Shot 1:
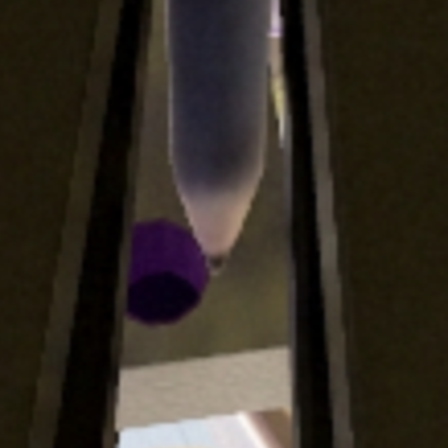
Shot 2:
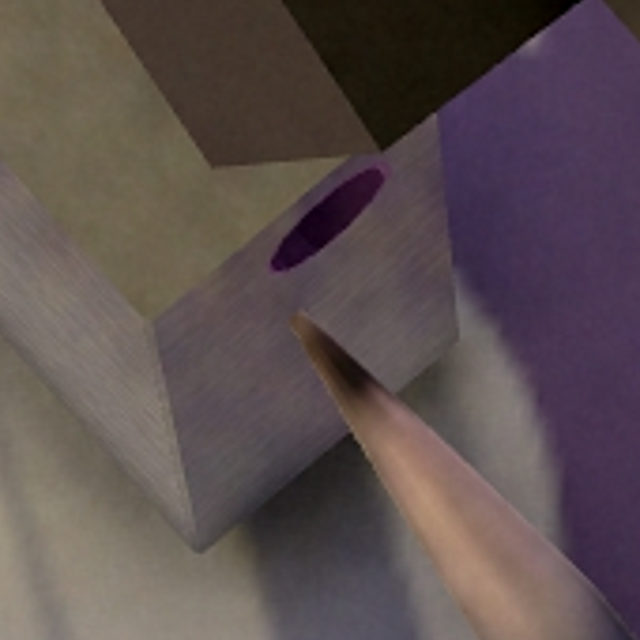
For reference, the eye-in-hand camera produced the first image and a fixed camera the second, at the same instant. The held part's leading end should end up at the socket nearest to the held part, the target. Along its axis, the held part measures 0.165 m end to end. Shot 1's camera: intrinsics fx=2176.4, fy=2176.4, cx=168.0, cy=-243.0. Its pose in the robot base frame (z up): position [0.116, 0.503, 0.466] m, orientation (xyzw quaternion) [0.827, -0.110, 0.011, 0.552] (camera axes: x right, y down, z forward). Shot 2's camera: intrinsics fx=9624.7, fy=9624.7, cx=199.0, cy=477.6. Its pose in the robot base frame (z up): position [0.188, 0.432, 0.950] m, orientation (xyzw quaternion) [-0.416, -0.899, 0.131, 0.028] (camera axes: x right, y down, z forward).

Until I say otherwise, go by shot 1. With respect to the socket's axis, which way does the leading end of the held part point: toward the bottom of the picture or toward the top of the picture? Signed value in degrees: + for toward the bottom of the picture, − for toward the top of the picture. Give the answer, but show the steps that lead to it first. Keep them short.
Leading end at [216, 268]
30 mm back along its center line: [217, 119]
If it were straight, that would be at [217, 196]
The difference has a component of 78.8 px toward the top of the picture
At about 13.5 px/mm, that's 78.8 / 13.5 = 5.8 mm
Its tail end leans asin(5.8 / 30) = 11° that way, so its leading end points toward the bottom of the picture
So: +11
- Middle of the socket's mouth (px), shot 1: [155, 272]
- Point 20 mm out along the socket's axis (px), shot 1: [149, 227]
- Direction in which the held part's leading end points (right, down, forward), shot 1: [0.02, 0.56, 0.83]
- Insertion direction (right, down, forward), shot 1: [0.02, 0.39, 0.92]
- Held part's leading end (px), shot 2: [294, 315]
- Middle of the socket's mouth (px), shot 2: [328, 219]
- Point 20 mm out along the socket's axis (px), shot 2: [562, 477]
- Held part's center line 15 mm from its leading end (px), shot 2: [463, 524]
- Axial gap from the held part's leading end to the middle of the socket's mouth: 3.2 mm
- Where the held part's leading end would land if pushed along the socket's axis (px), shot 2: [257, 273]
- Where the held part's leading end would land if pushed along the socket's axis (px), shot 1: [216, 275]
